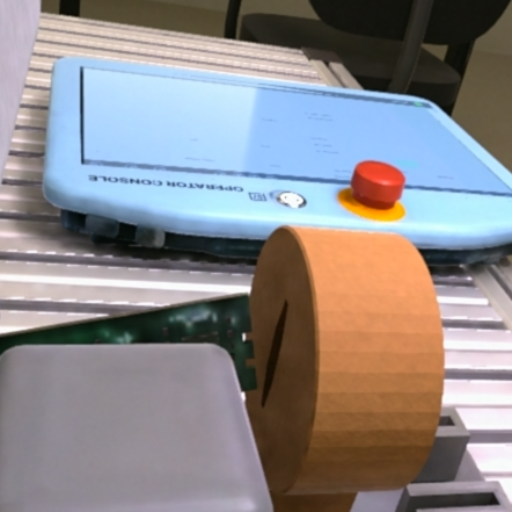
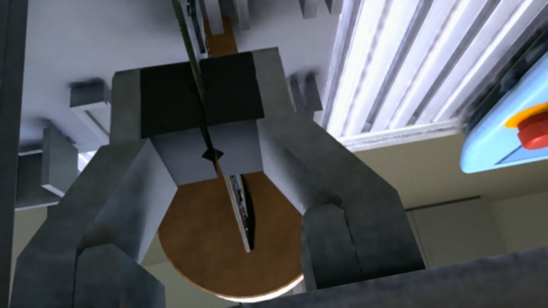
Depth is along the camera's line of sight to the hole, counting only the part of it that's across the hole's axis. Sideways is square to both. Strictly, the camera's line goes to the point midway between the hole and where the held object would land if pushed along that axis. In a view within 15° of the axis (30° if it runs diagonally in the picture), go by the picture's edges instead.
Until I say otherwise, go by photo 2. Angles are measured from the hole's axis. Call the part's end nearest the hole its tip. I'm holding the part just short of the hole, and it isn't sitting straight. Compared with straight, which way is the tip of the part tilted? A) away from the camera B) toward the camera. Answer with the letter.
B
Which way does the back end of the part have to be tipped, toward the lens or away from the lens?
Toward the lens
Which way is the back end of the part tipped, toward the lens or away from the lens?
Away from the lens
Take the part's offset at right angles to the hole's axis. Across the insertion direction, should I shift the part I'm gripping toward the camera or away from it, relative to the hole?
I should shift it away from the camera.
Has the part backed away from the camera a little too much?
No
